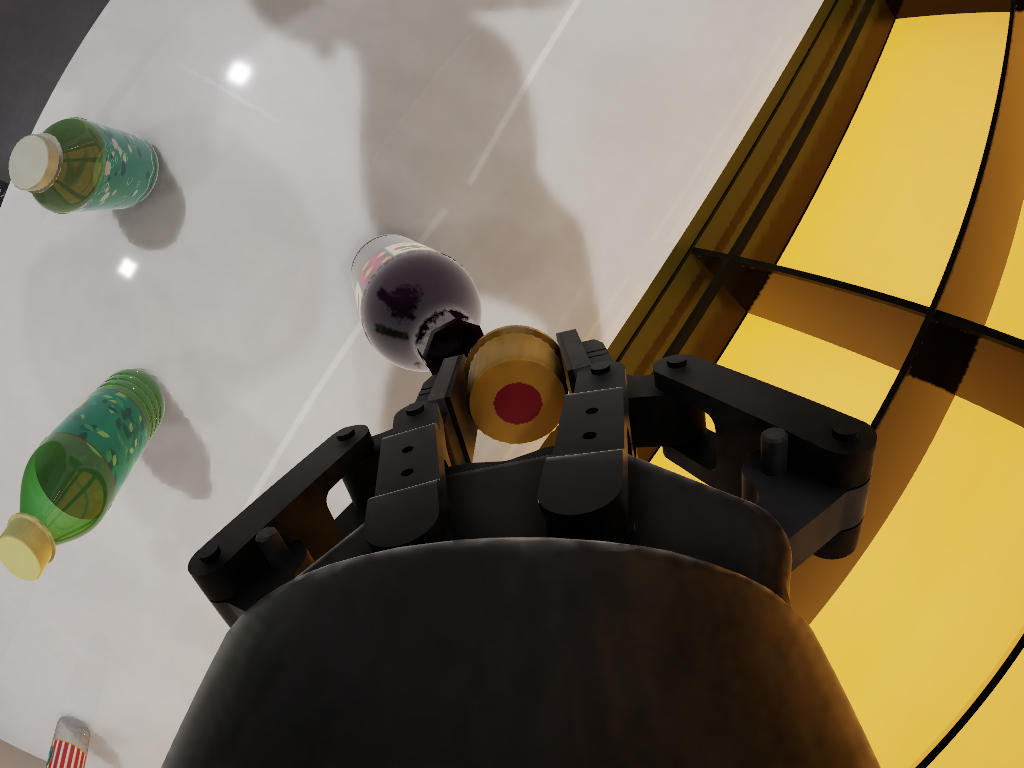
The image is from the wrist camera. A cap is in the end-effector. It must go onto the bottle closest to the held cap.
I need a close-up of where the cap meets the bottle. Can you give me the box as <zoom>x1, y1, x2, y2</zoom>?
<zoom>410, 230, 670, 490</zoom>
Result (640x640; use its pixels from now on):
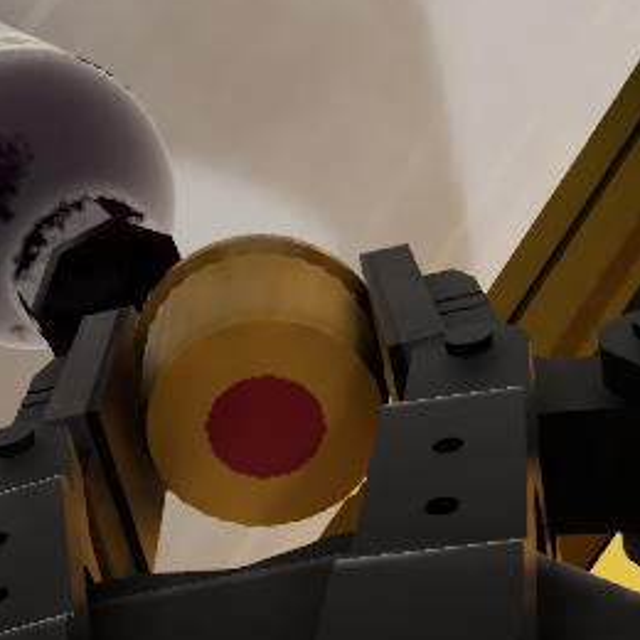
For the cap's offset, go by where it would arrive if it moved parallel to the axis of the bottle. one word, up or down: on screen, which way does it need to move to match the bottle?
down
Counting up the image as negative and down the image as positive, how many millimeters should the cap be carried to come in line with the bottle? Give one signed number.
+1.8 mm
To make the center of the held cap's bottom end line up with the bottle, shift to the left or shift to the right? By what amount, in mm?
left, 11.4 mm
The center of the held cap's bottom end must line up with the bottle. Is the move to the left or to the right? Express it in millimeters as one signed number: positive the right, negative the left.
-11.4
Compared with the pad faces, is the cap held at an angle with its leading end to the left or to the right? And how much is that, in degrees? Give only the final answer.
left, 0.9°
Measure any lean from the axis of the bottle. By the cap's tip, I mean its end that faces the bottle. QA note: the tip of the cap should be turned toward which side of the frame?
Left
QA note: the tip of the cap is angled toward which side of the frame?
Right
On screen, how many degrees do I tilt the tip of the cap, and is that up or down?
7.0°, down
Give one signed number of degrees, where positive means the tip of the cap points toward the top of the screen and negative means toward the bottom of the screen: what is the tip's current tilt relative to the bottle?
7.0
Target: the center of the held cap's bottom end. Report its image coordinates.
(259, 350)
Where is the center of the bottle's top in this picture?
(115, 300)
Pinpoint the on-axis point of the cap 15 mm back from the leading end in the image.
(264, 407)
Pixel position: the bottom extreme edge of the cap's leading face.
(258, 457)
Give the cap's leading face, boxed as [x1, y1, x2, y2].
[134, 234, 384, 457]
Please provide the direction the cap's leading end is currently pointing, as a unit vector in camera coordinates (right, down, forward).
[-0.03, -0.47, 0.88]
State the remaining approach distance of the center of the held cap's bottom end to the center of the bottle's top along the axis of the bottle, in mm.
33.3 mm
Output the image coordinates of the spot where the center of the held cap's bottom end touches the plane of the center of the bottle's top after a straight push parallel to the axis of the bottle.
(186, 282)
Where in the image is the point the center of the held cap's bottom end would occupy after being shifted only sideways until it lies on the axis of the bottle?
(176, 374)
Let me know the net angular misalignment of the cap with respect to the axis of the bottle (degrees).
19.1°
